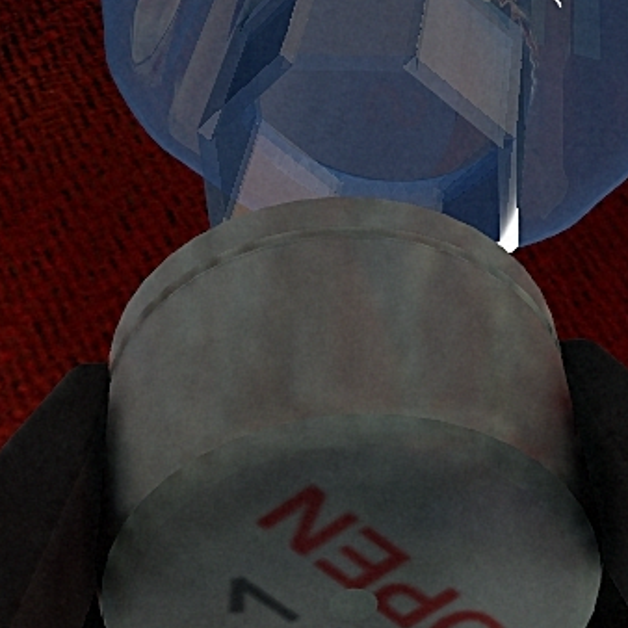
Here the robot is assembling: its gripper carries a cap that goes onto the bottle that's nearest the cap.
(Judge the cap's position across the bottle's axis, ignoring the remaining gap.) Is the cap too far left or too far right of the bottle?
right
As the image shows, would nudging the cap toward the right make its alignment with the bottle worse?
Yes
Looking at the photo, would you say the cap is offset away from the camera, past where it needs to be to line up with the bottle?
Yes
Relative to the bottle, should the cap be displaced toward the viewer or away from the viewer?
Toward the viewer
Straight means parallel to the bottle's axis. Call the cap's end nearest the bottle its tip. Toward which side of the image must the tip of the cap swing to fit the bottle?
Right
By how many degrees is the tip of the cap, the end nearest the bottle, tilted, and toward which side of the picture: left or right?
12° to the left
